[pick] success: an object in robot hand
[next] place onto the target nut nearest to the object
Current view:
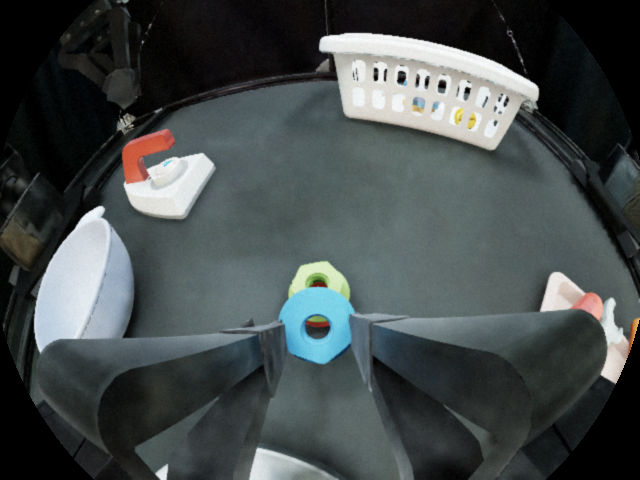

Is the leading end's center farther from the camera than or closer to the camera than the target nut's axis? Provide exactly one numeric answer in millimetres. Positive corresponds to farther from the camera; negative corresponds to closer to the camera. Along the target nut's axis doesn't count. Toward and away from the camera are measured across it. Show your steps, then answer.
Leading end at (317, 325), target nut at (317, 283)
Gap along the axis ≈ 7.5 mm
Pushed straight on, it lands at (318, 329)
Its miss has a component of 45.3 px closer to the camera
Scale that way ≈ 1.92 px/mm
Offset = 45.3 / 1.92 = 23.6 mm
Final answer: -23.6
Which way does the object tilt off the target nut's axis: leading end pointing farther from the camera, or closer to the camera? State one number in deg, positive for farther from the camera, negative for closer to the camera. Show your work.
Leading end at (317, 325)
10 mm back along its center line: (317, 329)
If it were straight, that would be at (315, 319)
The difference has a component of 9.3 px closer to the camera
At about 2.41 px/mm, that's 9.3 / 2.41 = 3.9 mm
Its top leans asin(3.9 / 10) = 23° that way, so its leading end points farther from the camera
Final answer: 23
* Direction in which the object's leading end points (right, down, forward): [0.01, 0.23, 0.97]
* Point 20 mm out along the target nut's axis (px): (314, 264)
